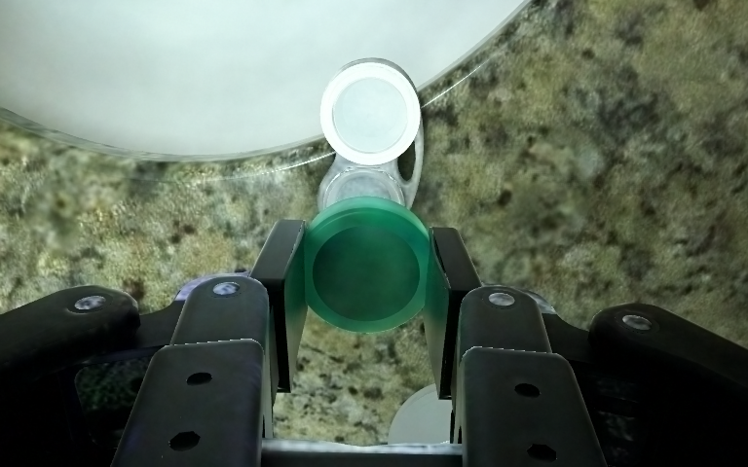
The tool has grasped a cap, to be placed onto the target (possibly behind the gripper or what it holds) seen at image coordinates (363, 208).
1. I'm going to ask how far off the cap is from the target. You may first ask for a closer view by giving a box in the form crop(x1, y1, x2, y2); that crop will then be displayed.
crop(220, 30, 530, 340)
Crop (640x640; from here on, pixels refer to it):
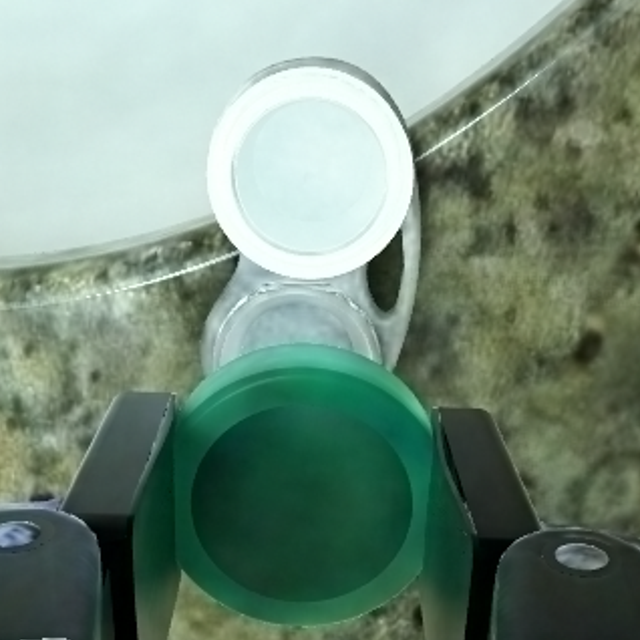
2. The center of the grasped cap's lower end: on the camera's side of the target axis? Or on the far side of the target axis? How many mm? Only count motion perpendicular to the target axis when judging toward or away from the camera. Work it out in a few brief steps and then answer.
Leading end at (302, 470), target at (296, 369)
Gap along the axis ≈ 55.8 mm
Pushed straight on, it lands at (312, 334)
Its miss has a component of 36.4 px towards the camera
Scale that way ≈ 6.05 px/mm
Offset = 36.4 / 6.05 = 6.0 mm
=> camera's side, 6.0 mm
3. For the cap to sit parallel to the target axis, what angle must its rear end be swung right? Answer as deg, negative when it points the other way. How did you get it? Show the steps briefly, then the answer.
Leading end at (302, 470)
10 mm back along its center line: (301, 511)
If it were straight, that would be at (300, 506)
The difference has a component of 2.1 px right
At about 9.52 px/mm, that's 2.1 / 9.52 = 0.2 mm
Its rear end leans asin(0.2 / 10) = 1° that way, so its leading end points left
=> -1
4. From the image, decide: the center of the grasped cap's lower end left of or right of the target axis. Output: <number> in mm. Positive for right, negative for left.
2.1
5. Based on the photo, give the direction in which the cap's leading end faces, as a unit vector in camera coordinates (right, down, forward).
[0.00, -0.39, 0.92]
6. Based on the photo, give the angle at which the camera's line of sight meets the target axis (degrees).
18°
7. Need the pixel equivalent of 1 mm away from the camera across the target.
6.0
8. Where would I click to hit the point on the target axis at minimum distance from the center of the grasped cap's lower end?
(280, 516)
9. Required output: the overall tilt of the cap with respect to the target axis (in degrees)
3°
